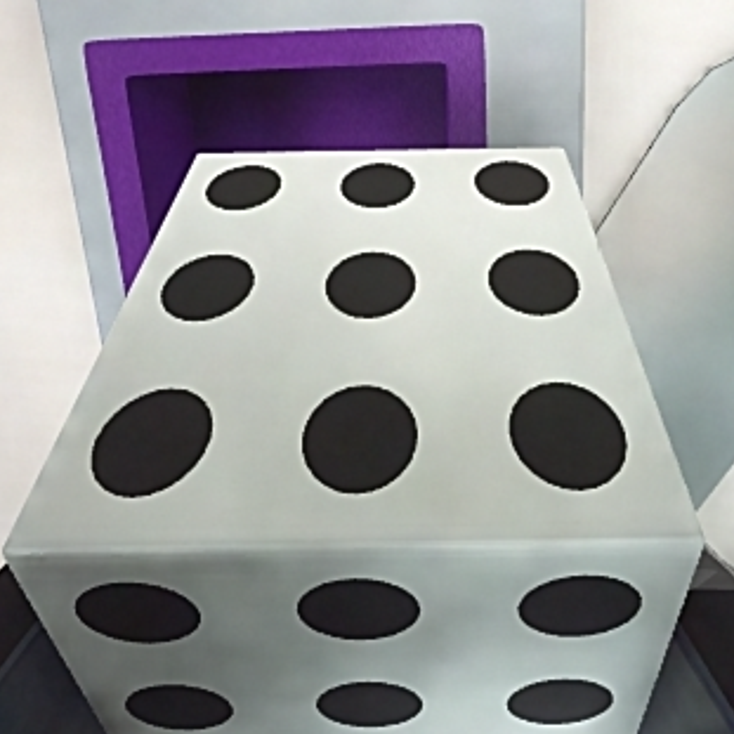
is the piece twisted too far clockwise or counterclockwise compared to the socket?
clockwise

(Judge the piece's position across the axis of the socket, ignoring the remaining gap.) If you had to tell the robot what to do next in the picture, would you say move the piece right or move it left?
I'd say move it left.

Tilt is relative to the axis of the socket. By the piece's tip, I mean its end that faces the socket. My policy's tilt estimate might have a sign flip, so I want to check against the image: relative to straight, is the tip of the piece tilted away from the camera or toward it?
The tip is tilted toward the camera.

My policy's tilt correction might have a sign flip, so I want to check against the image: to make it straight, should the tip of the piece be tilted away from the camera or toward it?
The tip should be tilted away from the camera.

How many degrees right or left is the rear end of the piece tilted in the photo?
5° right.

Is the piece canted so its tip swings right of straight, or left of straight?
Left
